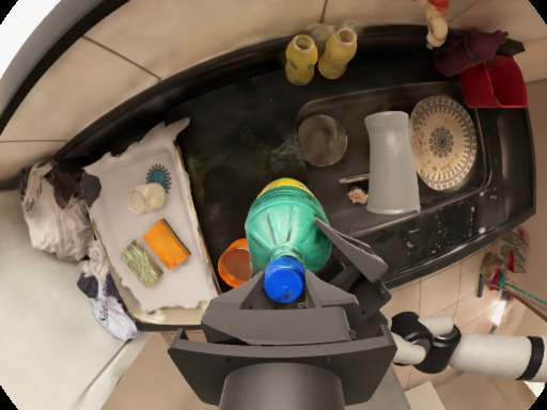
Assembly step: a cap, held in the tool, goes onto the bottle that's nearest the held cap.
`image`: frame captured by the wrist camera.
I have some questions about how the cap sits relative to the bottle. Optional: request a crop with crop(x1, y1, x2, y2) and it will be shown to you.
crop(230, 210, 340, 320)
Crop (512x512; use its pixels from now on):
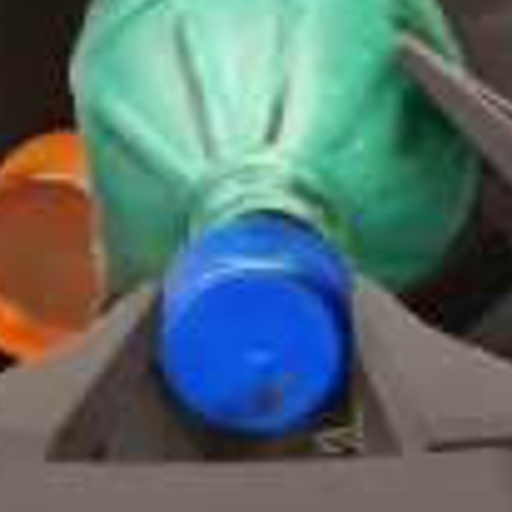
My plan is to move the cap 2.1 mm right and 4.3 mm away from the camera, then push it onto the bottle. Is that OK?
Not yet. That move goes the wrong way. Swing the cap's back end 5 degrees away from the camera, pivoting on its leading end. Move the cap 2.1 mm right and 4.3 mm toward the camera. Then slide it straight on.
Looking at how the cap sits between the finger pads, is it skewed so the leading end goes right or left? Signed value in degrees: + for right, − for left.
0
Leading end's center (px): (257, 302)
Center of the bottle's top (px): (268, 274)
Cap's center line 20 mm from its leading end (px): (256, 351)
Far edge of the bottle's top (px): (268, 337)
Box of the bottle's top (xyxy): [193, 206, 343, 337]
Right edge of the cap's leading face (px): (353, 300)
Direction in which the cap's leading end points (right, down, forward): [0.06, -0.11, 0.99]
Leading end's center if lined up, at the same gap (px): (268, 281)
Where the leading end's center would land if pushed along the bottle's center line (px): (257, 294)
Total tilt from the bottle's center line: 5 degrees
